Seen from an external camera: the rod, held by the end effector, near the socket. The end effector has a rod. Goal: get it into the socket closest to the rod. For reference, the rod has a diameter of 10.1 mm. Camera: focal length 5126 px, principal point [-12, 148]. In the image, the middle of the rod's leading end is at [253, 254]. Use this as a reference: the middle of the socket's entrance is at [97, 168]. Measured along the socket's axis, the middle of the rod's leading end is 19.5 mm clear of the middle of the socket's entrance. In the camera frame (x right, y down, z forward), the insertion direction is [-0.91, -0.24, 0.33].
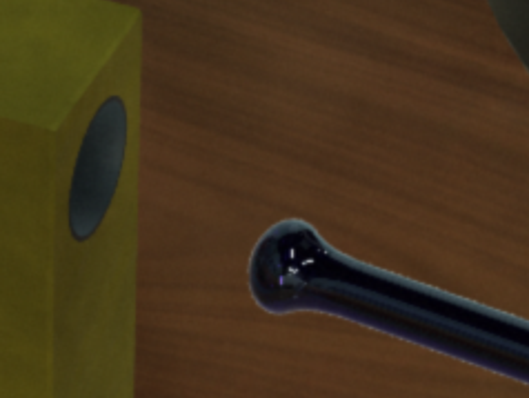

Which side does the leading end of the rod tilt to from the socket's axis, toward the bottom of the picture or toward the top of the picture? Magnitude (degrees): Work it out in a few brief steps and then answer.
Leading end at [253, 254]
20 mm back along its center line: [431, 317]
If it were straight, that would be at [434, 303]
The difference has a component of 15.0 px toward the bottom of the picture
At about 9.73 px/mm, that's 15.0 / 9.73 = 1.5 mm
Its tail end leans asin(1.5 / 20) = 4° that way, so its leading end points toward the top of the picture
Answer: 4° up
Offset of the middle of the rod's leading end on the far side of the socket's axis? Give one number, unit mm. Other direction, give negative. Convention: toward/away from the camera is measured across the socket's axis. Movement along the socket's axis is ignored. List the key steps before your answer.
Leading end at [253, 254], socket at [97, 168]
Gap along the axis ≈ 19.5 mm
Pushed straight in, it lands at [80, 208]
Its miss has a component of 6.7 px nearer to the camera
Scale that way ≈ 2.89 px/mm
Offset = 6.7 / 2.89 = 2.3 mm
Answer: -2.3
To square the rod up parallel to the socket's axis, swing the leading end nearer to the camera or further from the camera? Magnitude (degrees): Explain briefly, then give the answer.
Leading end at [253, 254]
20 mm back along its center line: [431, 317]
If it were straight, that would be at [434, 303]
The difference has a component of 1.1 px further from the camera
At about 2.32 px/mm, that's 1.1 / 2.32 = 0.5 mm
Its tail end leans asin(0.5 / 20) = 1° that way, so its leading end points nearer to the camera
Answer: 1° further
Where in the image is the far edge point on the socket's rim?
[118, 174]
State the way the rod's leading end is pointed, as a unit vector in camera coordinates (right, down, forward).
[-0.90, -0.32, 0.30]
